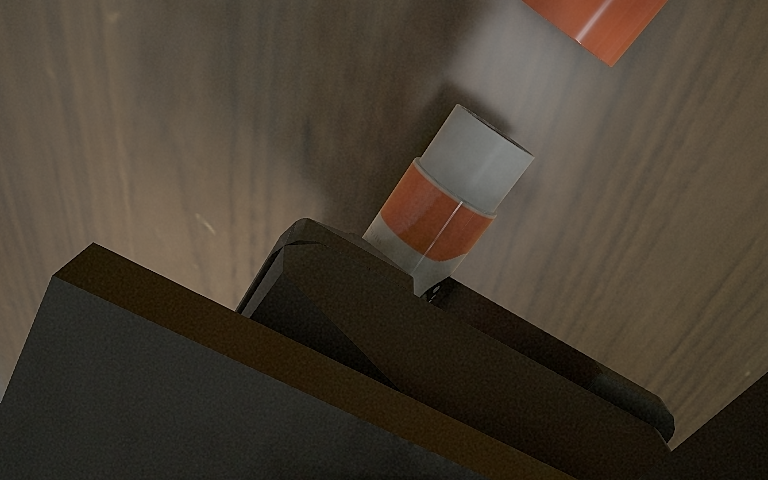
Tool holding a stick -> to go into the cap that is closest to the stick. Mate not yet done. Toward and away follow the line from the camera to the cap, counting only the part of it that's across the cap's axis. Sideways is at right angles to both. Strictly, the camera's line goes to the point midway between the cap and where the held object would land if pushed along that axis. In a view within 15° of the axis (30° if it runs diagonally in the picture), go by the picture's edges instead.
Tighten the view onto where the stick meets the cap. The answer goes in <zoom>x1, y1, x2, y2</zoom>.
<zoom>300, 0, 710, 410</zoom>
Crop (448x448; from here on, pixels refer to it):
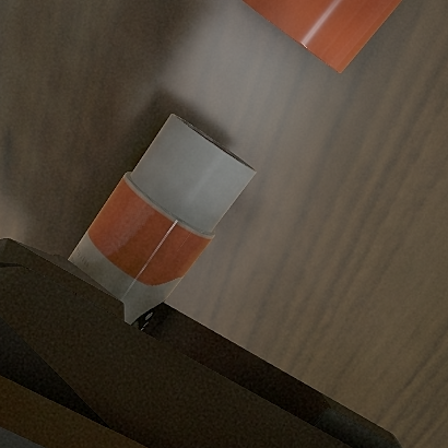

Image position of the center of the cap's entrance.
(289, 35)

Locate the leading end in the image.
(214, 142)

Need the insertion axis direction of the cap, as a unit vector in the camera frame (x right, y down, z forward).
[0.52, -0.70, -0.50]

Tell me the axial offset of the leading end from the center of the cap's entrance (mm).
26.8

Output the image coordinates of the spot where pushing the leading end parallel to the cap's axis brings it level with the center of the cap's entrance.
(294, 39)

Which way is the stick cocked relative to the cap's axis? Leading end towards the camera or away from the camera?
Away
